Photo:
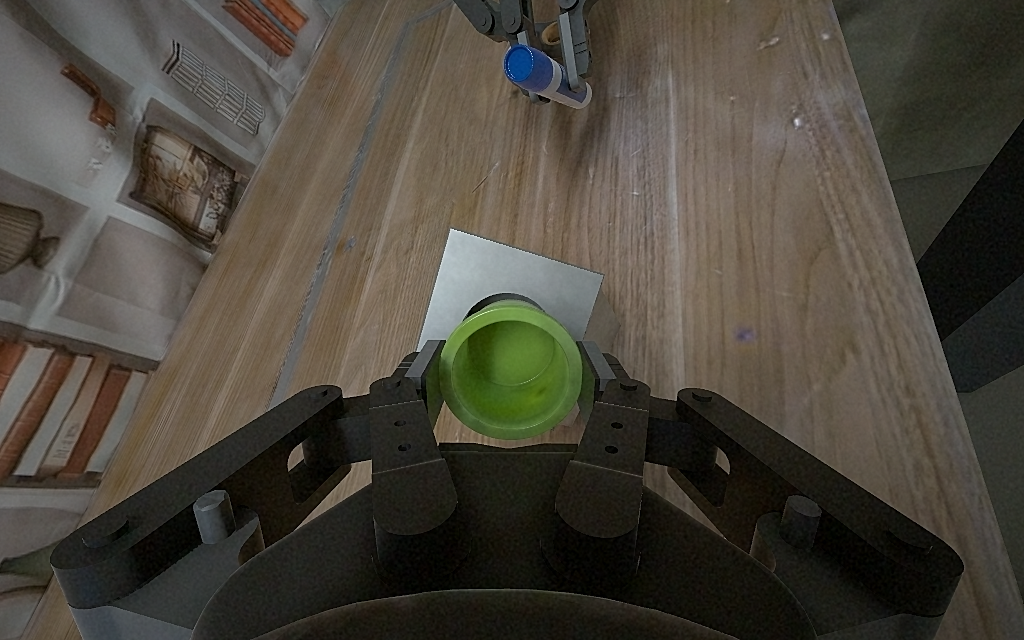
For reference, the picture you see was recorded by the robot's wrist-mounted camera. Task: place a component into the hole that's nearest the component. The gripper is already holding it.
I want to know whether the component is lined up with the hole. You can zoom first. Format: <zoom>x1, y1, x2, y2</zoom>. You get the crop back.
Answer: <zoom>410, 280, 610, 480</zoom>
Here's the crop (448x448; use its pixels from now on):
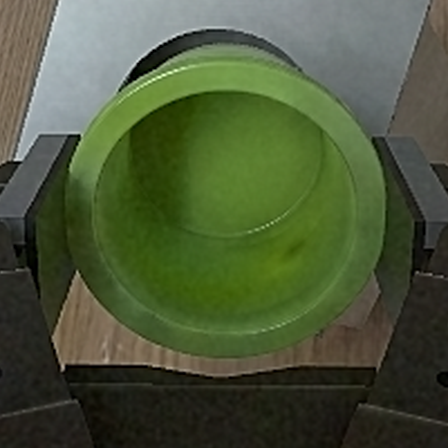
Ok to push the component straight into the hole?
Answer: Not yet. Tilt the component's back end 9 degrees toward the top of the picture, pivoting on its leading end. Shift the component 1.8 mm to the left. Then slide it straight in.
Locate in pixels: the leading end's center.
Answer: (226, 142)
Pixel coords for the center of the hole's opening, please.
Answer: (216, 137)
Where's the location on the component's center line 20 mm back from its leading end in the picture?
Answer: (225, 182)
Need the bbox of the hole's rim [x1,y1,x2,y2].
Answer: [108, 29, 324, 241]
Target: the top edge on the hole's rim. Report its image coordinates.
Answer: (216, 28)
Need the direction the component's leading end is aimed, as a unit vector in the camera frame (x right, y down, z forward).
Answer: [0.00, -0.28, 0.96]
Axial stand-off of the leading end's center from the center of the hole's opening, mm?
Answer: Can't tell exactly when looking along the axis: about 3 to 22 mm. A side view would help.
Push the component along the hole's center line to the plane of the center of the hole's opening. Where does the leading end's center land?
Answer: (225, 137)
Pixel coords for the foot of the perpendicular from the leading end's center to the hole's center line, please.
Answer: (217, 142)
